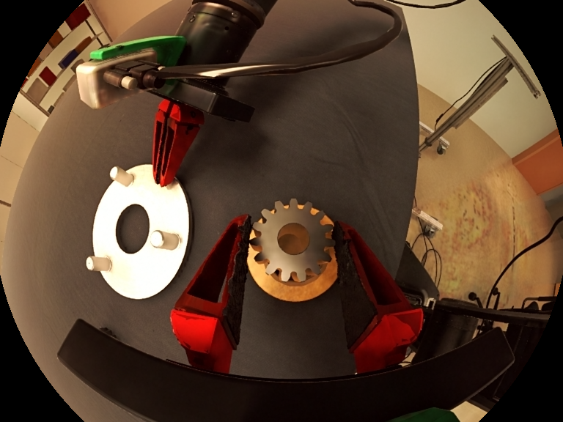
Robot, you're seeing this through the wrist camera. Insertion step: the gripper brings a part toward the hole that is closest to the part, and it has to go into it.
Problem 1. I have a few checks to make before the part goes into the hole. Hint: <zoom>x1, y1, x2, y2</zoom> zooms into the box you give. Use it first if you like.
<zoom>200, 180, 360, 340</zoom>
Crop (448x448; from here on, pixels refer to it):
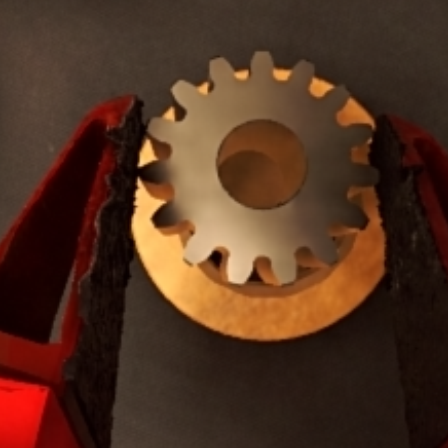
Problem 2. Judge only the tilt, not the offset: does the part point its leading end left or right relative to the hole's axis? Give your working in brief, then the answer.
Leading end at (248, 185)
20 mm back along its center line: (259, 169)
If it were straight, that would be at (252, 177)
The difference has a component of 6.9 px right
At about 5.57 px/mm, that's 6.9 / 5.57 = 1.2 mm
Its back end leans asin(1.2 / 20) = 3° that way, so its leading end points left
Final answer: Left
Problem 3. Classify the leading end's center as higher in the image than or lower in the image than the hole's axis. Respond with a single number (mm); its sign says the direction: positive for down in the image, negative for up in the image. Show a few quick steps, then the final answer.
Leading end at (248, 185), hole at (269, 203)
Gap along the axis ≈ 24.7 mm
Pushed straight in, it lands at (245, 191)
Its miss has a component of 11.8 px up in the image
Scale that way ≈ 3.85 px/mm
Offset = 11.8 / 3.85 = 3.1 mm
Final answer: -3.1
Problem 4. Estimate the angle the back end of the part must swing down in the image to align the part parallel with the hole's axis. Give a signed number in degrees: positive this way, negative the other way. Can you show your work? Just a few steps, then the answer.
Leading end at (248, 185)
20 mm back along its center line: (259, 169)
If it were straight, that would be at (252, 177)
The difference has a component of 8.2 px up in the image
At about 5.54 px/mm, that's 8.2 / 5.54 = 1.5 mm
Its back end leans asin(1.5 / 20) = 4° that way, so its leading end points down in the image
Final answer: 4
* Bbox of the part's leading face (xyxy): [150, 92, 344, 282]
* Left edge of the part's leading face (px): (149, 183)
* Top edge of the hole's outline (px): (268, 120)
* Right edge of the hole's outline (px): (352, 201)
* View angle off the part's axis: 10°
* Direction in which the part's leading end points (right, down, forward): [-0.06, 0.31, 0.95]
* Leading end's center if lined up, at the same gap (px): (276, 198)
